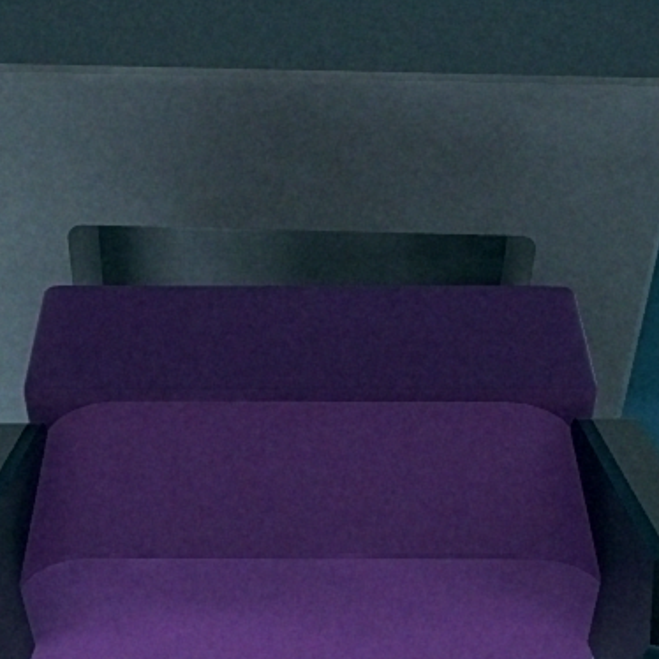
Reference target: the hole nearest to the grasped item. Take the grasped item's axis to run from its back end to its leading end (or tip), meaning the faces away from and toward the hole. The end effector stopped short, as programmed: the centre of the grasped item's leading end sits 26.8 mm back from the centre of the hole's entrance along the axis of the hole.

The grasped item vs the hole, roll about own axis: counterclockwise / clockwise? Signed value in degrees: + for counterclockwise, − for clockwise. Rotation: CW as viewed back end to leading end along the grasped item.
1
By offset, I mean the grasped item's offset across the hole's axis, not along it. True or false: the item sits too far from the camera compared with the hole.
False
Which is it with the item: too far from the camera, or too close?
Too close to the camera, 13.9 mm.
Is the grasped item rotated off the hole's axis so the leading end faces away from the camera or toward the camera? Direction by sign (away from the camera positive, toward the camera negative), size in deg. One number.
-4
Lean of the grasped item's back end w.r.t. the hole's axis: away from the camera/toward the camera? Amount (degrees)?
away, 4 degrees
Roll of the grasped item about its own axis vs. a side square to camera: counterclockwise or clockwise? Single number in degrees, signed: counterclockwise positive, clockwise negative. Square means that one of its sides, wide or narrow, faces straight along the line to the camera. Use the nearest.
-1
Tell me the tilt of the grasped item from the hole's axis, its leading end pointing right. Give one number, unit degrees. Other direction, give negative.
-1
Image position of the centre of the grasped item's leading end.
[307, 375]
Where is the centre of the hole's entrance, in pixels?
[299, 323]
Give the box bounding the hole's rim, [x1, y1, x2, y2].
[66, 224, 537, 413]
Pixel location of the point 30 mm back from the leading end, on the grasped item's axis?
[310, 570]
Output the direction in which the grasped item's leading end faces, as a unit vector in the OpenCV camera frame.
[0.01, -0.65, 0.76]
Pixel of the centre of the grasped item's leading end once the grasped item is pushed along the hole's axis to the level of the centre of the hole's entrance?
[310, 250]
